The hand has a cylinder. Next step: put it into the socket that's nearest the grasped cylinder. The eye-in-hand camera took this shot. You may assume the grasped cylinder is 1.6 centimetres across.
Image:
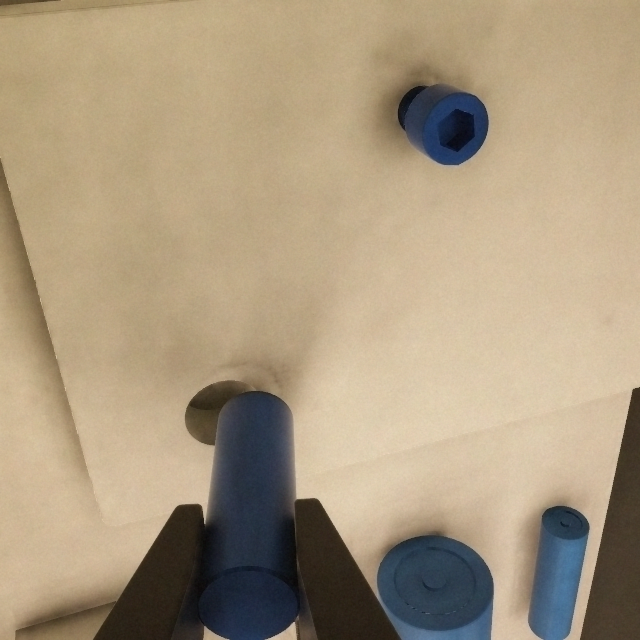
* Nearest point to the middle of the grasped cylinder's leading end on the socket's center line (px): (228, 425)
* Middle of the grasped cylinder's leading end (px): (256, 421)
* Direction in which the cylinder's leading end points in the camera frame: [-0.05, -0.44, 0.89]
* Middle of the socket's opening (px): (224, 413)
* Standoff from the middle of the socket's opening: 4.3 mm
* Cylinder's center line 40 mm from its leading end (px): (250, 561)

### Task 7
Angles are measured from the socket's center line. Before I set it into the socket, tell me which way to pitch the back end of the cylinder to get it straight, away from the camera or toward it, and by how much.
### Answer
Away from the camera by 7°
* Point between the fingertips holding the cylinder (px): (242, 521)
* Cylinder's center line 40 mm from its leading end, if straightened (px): (313, 562)
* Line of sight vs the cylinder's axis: 34 deg

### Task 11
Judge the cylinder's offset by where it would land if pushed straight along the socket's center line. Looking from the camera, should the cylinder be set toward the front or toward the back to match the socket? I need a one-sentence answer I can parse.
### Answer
It should be set toward the front.

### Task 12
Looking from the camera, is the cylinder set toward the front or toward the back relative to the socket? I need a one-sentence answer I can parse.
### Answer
It is set toward the back.
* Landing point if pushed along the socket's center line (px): (251, 409)
